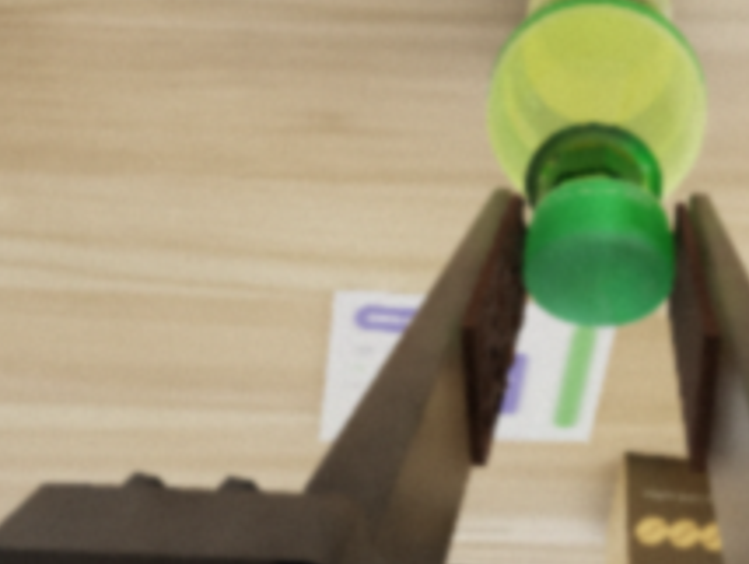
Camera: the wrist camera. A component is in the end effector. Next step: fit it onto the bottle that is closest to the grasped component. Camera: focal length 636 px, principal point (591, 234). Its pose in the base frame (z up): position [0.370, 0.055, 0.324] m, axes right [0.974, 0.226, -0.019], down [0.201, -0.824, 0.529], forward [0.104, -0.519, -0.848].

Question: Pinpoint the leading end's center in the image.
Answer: (599, 230)
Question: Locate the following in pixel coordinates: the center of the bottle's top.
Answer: (592, 217)
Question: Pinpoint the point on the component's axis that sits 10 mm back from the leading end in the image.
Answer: (598, 265)
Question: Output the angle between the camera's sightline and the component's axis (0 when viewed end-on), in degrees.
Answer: 44.9
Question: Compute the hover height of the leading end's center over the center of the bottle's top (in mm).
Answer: 5
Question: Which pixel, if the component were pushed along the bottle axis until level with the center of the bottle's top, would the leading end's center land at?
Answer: (599, 217)
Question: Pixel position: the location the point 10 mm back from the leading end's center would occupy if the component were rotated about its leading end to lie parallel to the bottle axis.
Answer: (599, 257)
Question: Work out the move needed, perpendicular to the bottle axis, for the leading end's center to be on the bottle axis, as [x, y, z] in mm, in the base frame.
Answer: [-1.6, -0.5, 0.0]
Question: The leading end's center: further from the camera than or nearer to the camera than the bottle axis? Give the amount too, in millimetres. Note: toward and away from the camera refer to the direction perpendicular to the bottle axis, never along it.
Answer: 0 mm
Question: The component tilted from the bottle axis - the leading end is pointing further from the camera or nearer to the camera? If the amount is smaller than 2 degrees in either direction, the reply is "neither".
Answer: Nearer
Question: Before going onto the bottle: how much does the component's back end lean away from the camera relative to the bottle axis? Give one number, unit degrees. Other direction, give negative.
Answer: 13.4
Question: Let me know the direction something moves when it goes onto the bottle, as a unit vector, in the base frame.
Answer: [0.00, 0.00, -1.00]
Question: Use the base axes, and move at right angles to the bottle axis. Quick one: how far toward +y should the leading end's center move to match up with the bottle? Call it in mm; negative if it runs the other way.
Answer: 0
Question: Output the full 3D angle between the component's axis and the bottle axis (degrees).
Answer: 13.4
